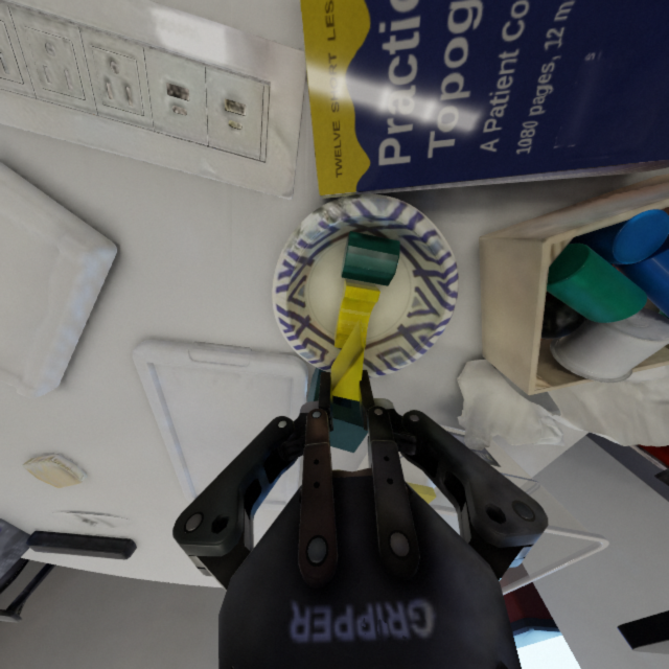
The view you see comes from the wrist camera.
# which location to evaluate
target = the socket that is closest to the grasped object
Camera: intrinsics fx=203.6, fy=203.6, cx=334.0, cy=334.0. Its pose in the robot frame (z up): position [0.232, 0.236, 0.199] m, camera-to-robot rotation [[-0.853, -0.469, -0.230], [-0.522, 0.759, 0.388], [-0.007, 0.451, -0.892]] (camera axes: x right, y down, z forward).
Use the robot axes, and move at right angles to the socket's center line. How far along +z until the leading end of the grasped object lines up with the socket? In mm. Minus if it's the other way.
-9
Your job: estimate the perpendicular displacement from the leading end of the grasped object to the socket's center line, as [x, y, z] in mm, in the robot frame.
[-0.3, -0.1, -8.5]
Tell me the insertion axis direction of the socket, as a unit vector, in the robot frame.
[-0.18, 0.98, 0.00]
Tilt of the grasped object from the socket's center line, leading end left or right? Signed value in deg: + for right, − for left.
-5
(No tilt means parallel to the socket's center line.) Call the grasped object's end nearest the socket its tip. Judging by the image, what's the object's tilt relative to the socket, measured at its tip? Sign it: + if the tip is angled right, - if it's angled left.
-5°
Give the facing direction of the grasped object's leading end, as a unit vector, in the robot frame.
[-0.17, 0.95, -0.27]
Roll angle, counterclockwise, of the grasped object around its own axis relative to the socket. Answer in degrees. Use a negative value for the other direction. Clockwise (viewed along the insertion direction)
7
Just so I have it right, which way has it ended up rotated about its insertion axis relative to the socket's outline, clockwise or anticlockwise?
Anticlockwise
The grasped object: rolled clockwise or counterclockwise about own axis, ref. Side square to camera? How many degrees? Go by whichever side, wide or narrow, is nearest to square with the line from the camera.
31 degrees counterclockwise
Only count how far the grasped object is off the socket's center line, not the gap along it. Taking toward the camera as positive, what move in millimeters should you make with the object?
-8 mm
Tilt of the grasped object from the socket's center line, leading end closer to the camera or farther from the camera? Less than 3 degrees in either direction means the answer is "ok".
Farther
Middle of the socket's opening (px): (336, 391)
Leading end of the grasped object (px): (344, 383)
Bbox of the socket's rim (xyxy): [320, 376, 351, 409]
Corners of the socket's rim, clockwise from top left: (324, 376), (350, 385), (351, 409), (320, 399)
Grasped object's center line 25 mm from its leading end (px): (356, 366)
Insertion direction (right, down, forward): [-0.36, 0.83, 0.42]
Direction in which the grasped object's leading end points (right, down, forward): [-0.35, 0.68, 0.65]
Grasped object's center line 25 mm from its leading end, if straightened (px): (356, 360)
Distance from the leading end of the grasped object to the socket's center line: 9 mm
